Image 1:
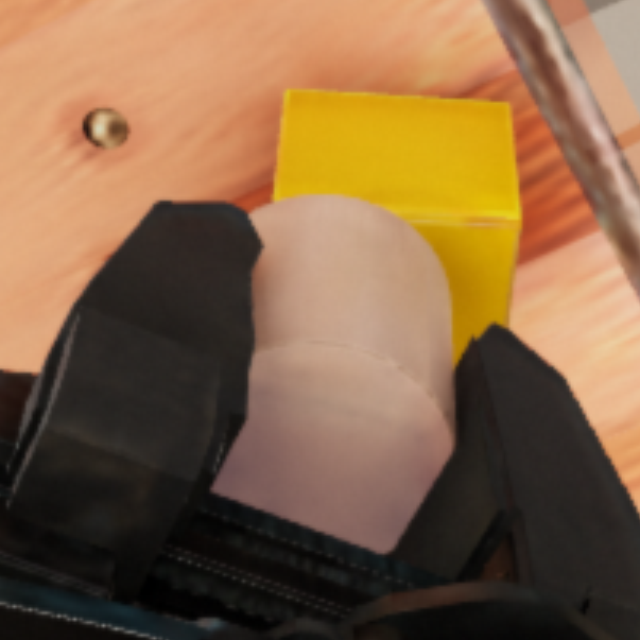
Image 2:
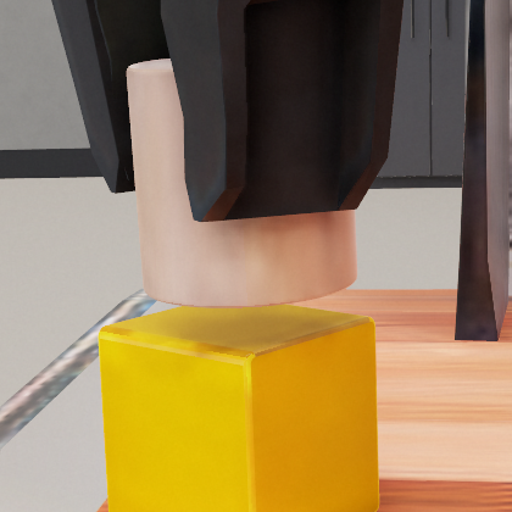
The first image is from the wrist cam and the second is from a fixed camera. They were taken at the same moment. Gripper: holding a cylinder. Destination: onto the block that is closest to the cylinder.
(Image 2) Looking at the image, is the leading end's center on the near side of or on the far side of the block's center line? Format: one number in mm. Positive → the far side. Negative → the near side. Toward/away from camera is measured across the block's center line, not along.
-9.2
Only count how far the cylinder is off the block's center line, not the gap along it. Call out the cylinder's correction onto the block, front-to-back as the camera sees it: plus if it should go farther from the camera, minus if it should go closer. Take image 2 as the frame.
+9.2 mm
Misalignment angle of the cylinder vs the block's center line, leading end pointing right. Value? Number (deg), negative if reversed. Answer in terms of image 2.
1
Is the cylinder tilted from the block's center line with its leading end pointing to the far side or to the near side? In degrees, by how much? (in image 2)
far side, 1°
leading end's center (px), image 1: (324,302)
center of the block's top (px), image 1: (390,311)
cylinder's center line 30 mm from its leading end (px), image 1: (313,461)
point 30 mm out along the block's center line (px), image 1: (387,469)
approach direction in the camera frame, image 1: [0.00, -0.59, 0.81]
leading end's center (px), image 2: (250,284)
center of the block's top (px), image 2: (236,320)
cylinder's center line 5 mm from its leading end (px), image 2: (248,248)
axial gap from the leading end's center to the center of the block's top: 7.0 mm
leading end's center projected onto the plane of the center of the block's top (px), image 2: (252,334)
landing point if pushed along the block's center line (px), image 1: (326,269)
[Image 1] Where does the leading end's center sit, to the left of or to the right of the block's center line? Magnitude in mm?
left, 7.7 mm
